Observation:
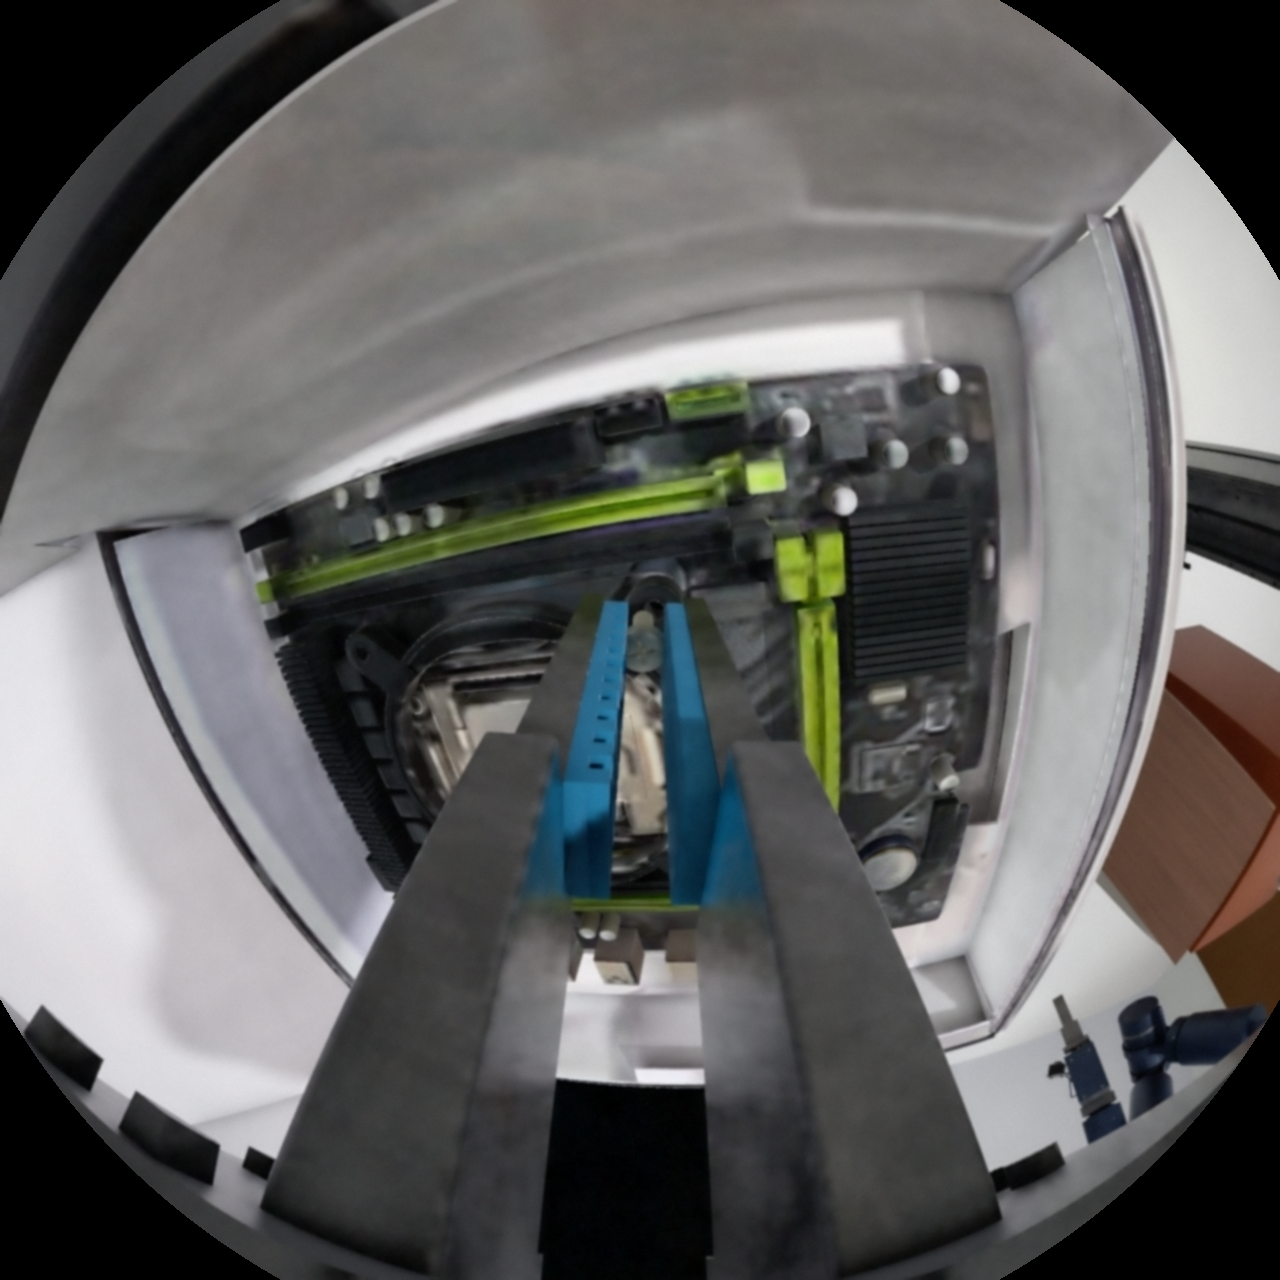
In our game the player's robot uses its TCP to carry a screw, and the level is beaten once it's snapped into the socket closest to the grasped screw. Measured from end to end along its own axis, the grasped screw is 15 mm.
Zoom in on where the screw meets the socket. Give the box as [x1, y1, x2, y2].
[610, 580, 710, 680]
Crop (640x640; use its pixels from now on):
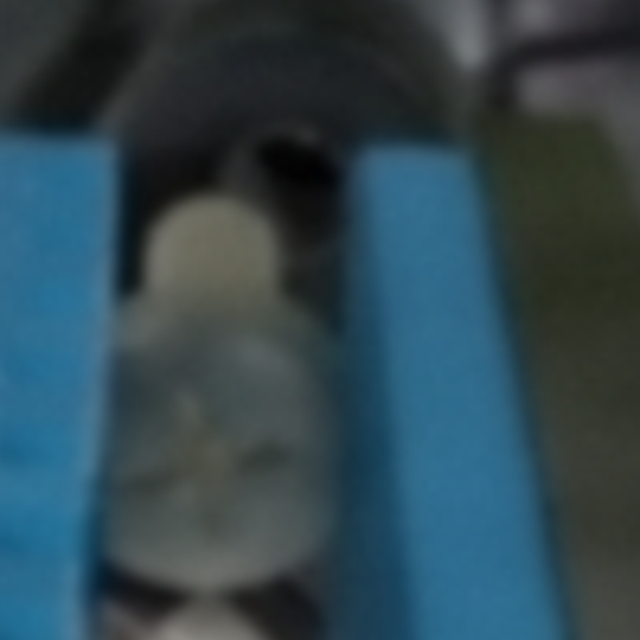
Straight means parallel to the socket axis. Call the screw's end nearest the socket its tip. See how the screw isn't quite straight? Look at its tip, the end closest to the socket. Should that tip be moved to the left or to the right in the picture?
Right
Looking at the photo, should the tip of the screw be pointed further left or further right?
It should be pointed further right.
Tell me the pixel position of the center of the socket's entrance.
x=285, y=196
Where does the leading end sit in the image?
x=212, y=252
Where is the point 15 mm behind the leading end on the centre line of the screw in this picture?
x=206, y=463
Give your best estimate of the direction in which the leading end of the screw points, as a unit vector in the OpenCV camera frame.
[0.02, -0.41, 0.91]
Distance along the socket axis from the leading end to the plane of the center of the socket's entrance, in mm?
5.8 mm
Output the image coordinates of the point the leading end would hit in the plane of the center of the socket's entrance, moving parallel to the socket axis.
x=235, y=193
